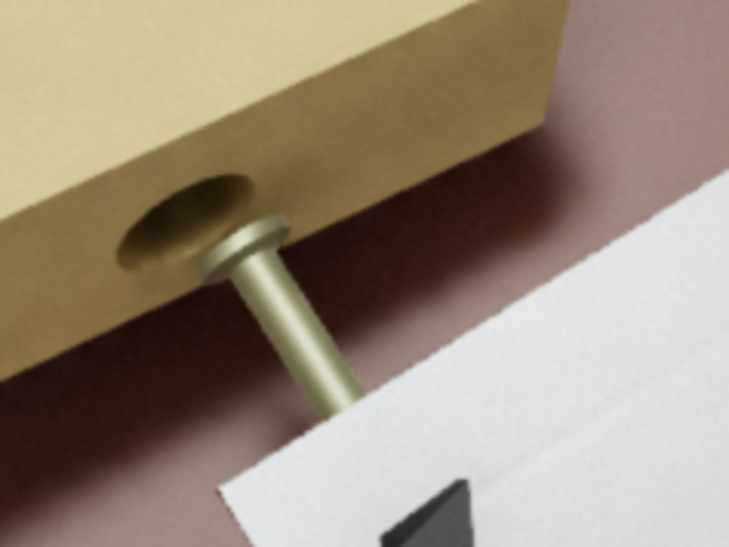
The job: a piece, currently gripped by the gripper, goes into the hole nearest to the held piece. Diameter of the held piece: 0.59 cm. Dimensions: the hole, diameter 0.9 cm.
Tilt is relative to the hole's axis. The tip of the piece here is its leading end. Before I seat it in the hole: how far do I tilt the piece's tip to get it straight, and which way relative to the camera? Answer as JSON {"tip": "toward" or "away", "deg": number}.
{"tip": "away", "deg": 11.1}
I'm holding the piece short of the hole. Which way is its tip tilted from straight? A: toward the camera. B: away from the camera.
A
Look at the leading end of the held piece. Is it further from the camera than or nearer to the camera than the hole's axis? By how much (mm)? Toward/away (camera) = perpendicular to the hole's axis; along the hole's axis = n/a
1.9 mm further
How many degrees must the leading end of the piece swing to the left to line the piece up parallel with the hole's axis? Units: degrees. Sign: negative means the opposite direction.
-0.8
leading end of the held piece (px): (239, 243)
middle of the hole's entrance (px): (185, 223)
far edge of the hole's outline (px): (202, 249)
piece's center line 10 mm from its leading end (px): (331, 387)
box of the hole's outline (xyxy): [116, 174, 254, 272]
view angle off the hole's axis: 66.9°
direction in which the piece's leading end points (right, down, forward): [-0.54, -0.82, 0.18]
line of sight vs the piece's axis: 78.6°
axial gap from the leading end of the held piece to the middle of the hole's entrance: 2.0 mm
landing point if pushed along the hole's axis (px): (222, 216)
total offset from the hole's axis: 2.8 mm
